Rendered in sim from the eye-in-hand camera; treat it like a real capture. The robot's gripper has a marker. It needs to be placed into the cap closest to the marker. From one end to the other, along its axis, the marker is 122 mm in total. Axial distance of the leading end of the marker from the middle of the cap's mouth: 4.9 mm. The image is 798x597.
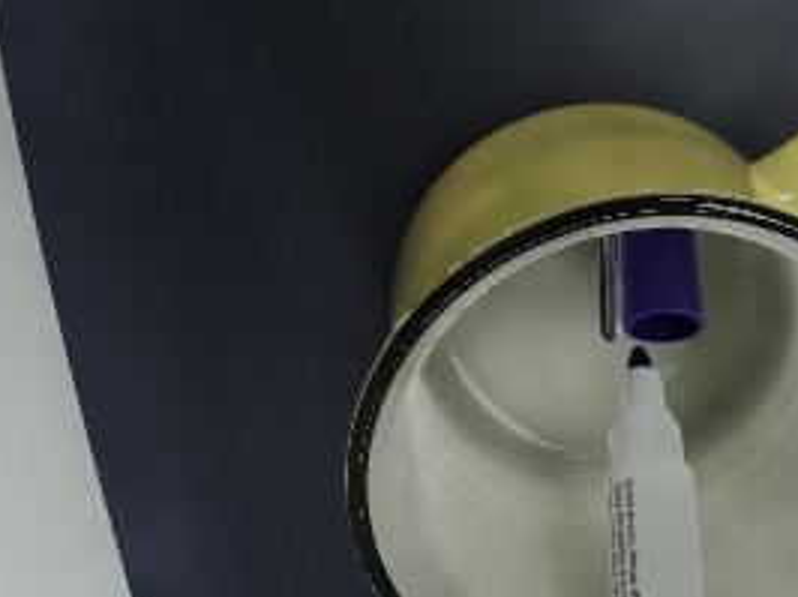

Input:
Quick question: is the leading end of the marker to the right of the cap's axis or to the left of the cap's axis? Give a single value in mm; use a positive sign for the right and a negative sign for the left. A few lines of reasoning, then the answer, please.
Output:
Leading end at (638, 346), cap at (664, 327)
Gap along the axis ≈ 4.9 mm
Pushed straight in, it lands at (636, 322)
Its miss has a component of 27.2 px to the left
Scale that way ≈ 5.36 px/mm
Offset = 27.2 / 5.36 = 5.1 mm
Answer: -5.1

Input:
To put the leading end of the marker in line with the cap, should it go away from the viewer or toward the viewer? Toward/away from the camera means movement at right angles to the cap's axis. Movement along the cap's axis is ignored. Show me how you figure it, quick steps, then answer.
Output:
Leading end at (638, 346), cap at (664, 327)
Gap along the axis ≈ 4.9 mm
Pushed straight in, it lands at (636, 322)
Its miss has a component of 6.6 px toward the viewer
Scale that way ≈ 2.23 px/mm
Offset = 6.6 / 2.23 = 3.0 mm
Answer: away

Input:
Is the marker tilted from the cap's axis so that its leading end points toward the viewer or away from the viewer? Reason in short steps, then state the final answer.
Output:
If it were straight, the marker would be seen about 66° from end-on
It's seen about 52° from end-on
Its back end leans 66 - 52 = 14° toward the viewer, so its leading end points away from the viewer
Answer: away
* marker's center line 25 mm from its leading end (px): (647, 461)
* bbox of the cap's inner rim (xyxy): [629, 313, 699, 341]
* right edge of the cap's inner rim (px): (699, 326)
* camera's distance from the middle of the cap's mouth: 21.3 cm
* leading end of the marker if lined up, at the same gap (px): (665, 351)
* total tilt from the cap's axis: 15°
